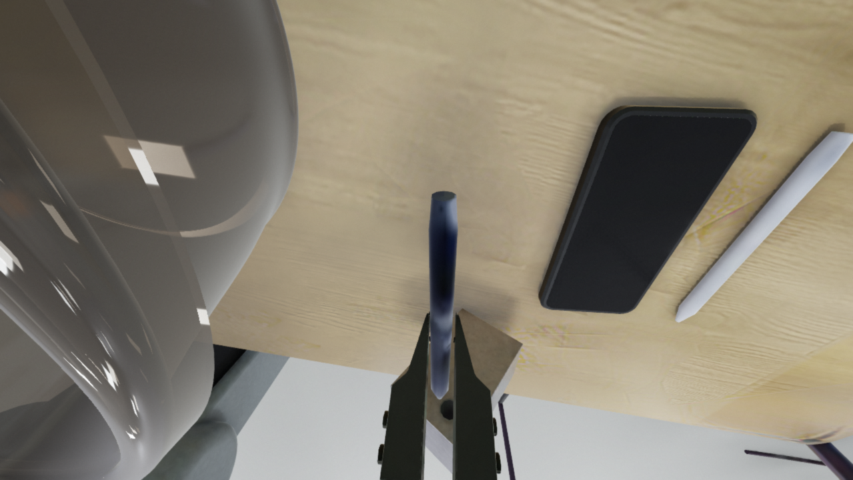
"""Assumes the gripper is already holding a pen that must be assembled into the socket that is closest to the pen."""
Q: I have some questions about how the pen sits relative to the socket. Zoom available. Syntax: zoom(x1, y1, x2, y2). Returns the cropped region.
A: zoom(390, 350, 490, 450)
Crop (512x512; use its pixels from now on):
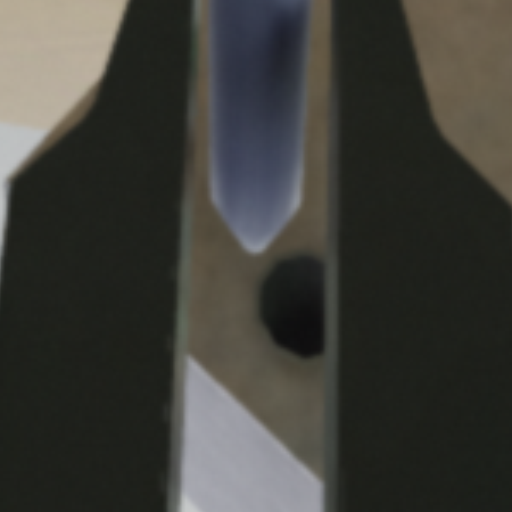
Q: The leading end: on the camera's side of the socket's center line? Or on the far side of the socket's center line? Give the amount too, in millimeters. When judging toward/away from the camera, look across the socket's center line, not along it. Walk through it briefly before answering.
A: Leading end at (254, 238), socket at (305, 304)
Gap along the axis ≈ 21.8 mm
Pushed straight in, it lands at (252, 318)
Its miss has a component of 19.9 px towards the camera
Scale that way ≈ 8.24 px/mm
Offset = 19.9 / 8.24 = 2.4 mm
Answer: camera's side, 2.4 mm
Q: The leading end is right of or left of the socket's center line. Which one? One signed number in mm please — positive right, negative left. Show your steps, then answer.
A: Leading end at (254, 238), socket at (305, 304)
Gap along the axis ≈ 21.8 mm
Pushed straight in, it lands at (252, 318)
Its miss has a component of 52.0 px left
Scale that way ≈ 7.49 px/mm
Offset = 52.0 / 7.49 = 6.9 mm
Answer: -6.9
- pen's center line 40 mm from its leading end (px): (259, 52)
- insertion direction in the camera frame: [0.02, 0.83, 0.55]
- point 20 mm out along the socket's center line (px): (310, 231)
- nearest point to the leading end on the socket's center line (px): (311, 224)
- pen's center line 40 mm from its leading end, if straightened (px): (258, 56)
